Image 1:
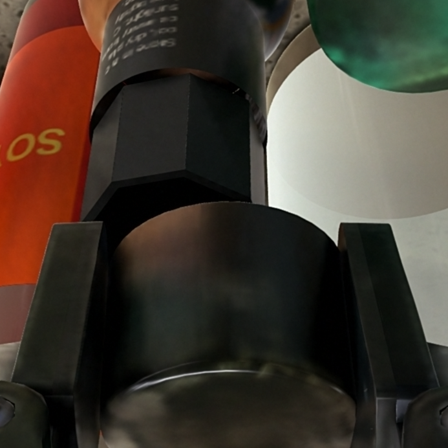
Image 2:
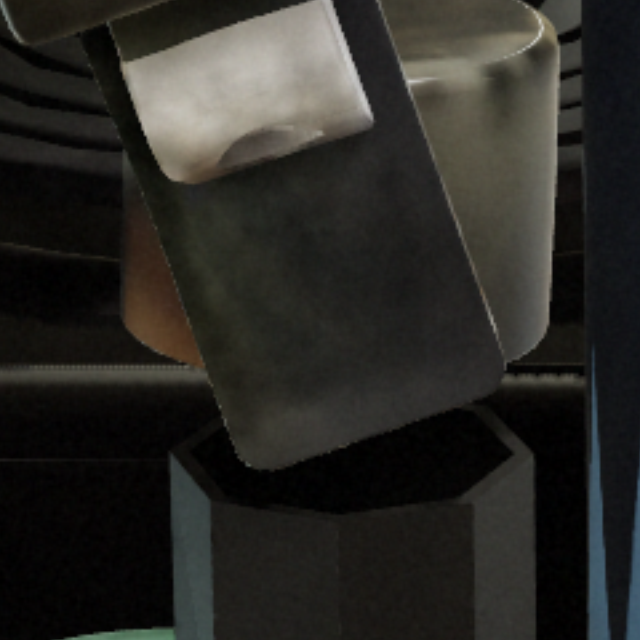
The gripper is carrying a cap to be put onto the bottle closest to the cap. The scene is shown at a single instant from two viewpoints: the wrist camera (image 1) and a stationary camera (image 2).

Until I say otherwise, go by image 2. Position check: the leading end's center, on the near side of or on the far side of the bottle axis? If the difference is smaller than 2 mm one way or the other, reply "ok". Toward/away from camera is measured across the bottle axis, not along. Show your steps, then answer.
Image 2: leading end at [333, 321], bottle at [349, 452]
Image 1: leading end at [226, 275], bottle at [172, 235]
Let g be the gap along the axis, d the offset away from image 2's camera, and s the offset to the right in image 2
s ≈ -1.0 mm
In image 2 it looks 10.3 mm out along the axis: 0.93 g + 0.37 d = 10.3
In image 1 it looks 8.0 mm across the axis (right is positive): 1.0 d + 0.01 s = 8.0
Solving: g = 7.9 mm, d = 8.0 mm
So: far side

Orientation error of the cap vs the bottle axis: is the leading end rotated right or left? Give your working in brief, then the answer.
Leading end at [333, 321]
10 mm back along its center line: [339, 201]
If it were straight, that would be at [331, 202]
The difference has a component of 8.7 px right
At about 12.78 px/mm, that's 8.7 / 12.78 = 0.7 mm
Its rear end leans asin(0.7 / 10) = 4° that way, so its leading end points left
So: left

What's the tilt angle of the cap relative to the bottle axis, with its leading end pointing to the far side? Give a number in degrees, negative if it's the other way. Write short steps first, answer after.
Leading end at [333, 321]
10 mm back along its center line: [339, 201]
If it were straight, that would be at [331, 202]
The difference has a component of 1.0 px to the far side
At about 4.28 px/mm, that's 1.0 / 4.28 = 0.2 mm
Its rear end leans asin(0.2 / 10) = 1° that way, so its leading end points to the near side
So: -1
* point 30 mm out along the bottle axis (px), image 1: [162, 411]
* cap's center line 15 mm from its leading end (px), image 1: [227, 368]
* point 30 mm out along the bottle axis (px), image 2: [341, 88]
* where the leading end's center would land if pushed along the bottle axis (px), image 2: [335, 415]
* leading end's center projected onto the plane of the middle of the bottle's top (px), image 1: [226, 234]

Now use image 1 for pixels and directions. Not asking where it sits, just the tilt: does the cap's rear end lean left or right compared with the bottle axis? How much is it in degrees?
right, 1°

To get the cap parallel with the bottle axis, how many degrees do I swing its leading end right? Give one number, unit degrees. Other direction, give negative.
1
